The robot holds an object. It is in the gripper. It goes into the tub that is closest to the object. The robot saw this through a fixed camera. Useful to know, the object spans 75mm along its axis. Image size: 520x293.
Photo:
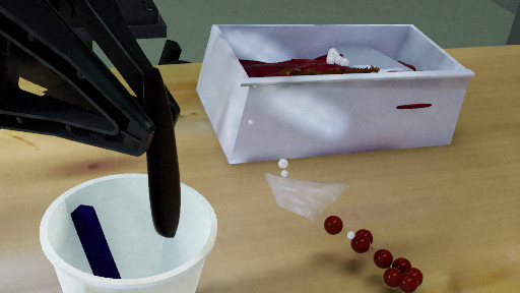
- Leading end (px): [168, 234]
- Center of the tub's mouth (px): [130, 222]
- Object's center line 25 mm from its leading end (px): [164, 185]
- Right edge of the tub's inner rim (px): [210, 221]
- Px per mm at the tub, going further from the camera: 1.5
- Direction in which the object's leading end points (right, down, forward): [-0.02, 0.82, 0.57]
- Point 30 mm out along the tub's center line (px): [130, 164]
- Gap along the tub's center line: 10 mm
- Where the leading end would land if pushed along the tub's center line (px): [168, 253]
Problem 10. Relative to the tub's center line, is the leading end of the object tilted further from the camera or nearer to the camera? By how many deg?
2° further
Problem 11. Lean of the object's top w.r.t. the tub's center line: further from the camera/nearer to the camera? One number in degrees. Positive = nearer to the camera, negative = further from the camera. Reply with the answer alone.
2
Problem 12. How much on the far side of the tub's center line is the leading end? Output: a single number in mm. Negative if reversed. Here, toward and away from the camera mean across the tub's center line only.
-20
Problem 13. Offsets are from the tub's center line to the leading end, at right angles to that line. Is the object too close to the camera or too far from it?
Too close
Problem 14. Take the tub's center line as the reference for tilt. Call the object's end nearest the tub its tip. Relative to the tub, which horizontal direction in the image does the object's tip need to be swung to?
Left
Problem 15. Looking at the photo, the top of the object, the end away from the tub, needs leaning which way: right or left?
right
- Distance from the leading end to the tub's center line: 25 mm
